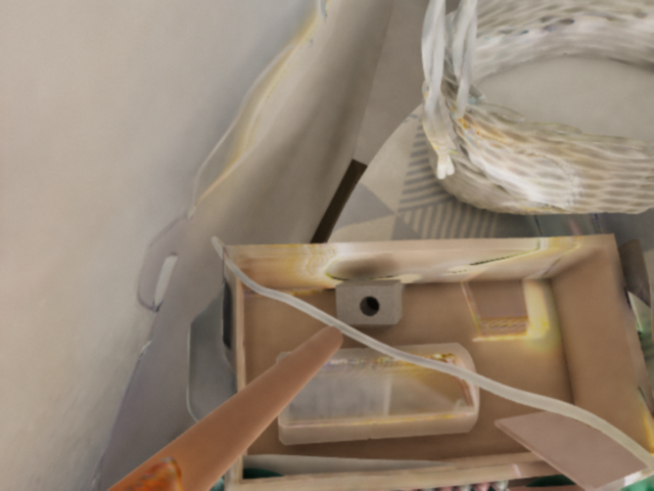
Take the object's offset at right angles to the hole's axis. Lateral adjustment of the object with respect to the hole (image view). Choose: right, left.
Left

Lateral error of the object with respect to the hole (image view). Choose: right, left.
Right

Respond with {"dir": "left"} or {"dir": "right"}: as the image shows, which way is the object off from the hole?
{"dir": "right"}

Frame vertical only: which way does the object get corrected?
Toward the bottom

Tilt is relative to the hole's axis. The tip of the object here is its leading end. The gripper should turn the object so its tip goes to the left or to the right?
So the tip goes to the right.

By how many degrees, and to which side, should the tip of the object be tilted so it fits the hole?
6° to the right

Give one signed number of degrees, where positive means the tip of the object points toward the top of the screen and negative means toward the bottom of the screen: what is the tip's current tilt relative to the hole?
-4

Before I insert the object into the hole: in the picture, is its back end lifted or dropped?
Lifted

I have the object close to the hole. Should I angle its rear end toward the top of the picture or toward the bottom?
Bottom
